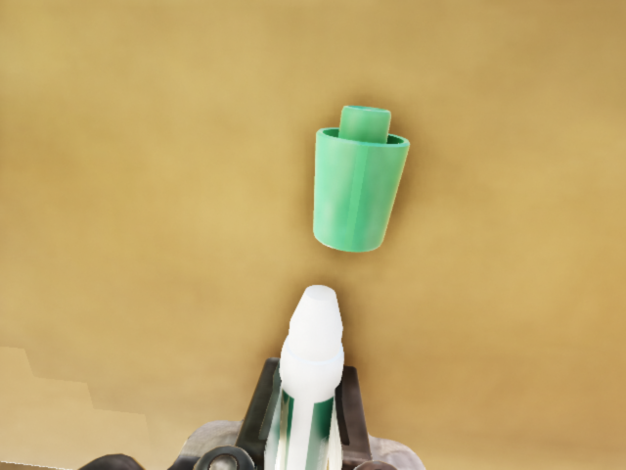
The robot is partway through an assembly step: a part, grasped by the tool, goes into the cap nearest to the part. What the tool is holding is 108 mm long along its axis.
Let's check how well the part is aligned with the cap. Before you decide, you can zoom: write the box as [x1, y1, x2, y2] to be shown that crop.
[200, 150, 510, 460]
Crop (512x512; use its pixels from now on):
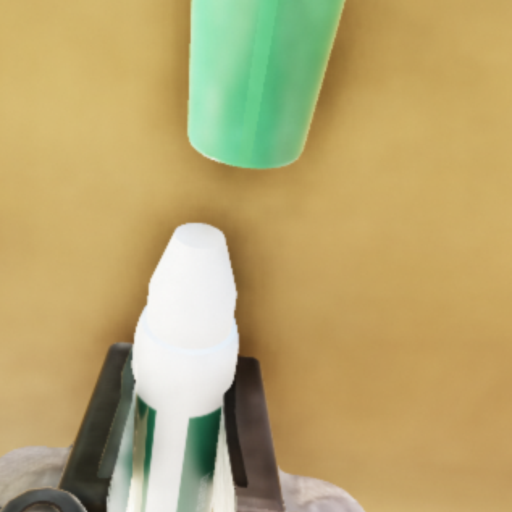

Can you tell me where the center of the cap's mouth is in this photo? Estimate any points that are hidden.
(244, 142)

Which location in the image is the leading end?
(199, 235)

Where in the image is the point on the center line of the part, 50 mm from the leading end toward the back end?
(170, 466)

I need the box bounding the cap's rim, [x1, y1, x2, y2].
[193, 122, 296, 166]

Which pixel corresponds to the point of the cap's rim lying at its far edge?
(246, 123)

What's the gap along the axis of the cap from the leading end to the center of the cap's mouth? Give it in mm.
18.0 mm

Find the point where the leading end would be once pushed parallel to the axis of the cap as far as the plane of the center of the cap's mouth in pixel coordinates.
(212, 131)

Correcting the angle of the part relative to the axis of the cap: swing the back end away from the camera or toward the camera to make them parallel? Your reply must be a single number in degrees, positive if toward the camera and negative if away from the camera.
-4

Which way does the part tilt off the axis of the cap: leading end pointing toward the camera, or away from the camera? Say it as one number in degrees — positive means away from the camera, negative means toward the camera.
4

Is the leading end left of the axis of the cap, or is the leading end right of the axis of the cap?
Left

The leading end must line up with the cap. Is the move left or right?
Right

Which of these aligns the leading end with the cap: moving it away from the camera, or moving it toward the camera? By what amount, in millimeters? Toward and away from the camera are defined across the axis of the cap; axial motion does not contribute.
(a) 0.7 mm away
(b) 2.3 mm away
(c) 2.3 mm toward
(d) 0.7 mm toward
c

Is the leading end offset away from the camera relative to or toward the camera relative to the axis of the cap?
Away
